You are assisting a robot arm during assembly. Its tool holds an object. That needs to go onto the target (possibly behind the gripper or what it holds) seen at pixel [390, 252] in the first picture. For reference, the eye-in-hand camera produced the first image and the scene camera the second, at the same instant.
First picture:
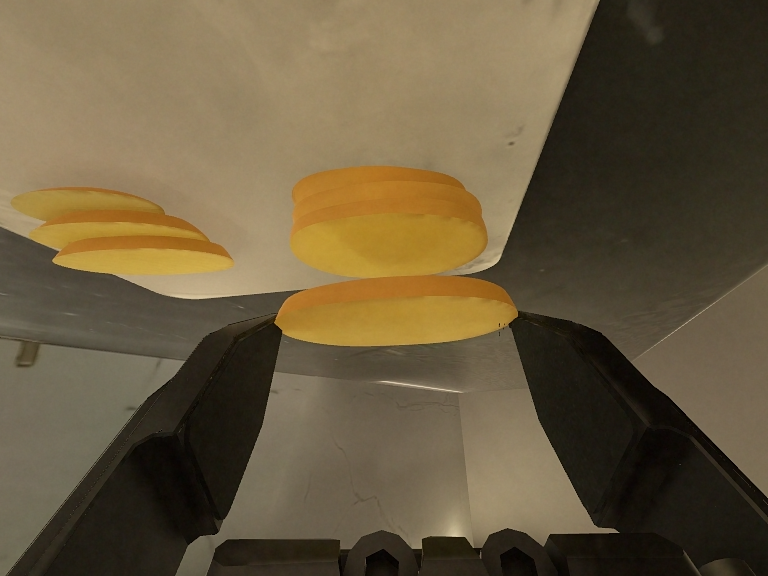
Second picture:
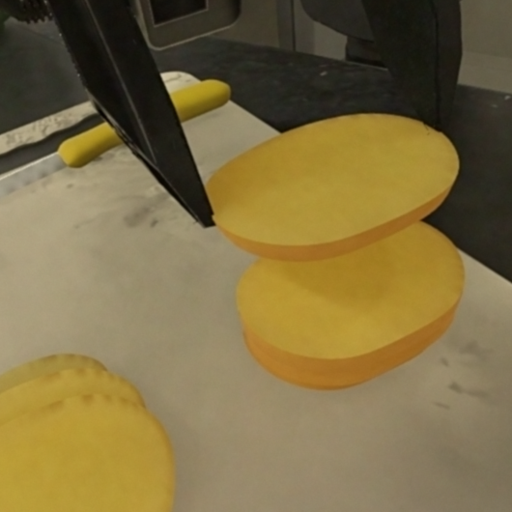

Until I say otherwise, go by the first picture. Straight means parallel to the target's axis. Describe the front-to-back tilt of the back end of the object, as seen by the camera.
Leaning toward the camera
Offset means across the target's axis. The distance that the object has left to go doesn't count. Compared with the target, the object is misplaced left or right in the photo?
Right
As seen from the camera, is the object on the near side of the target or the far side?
near
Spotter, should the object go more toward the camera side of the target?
No
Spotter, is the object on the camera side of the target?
Yes
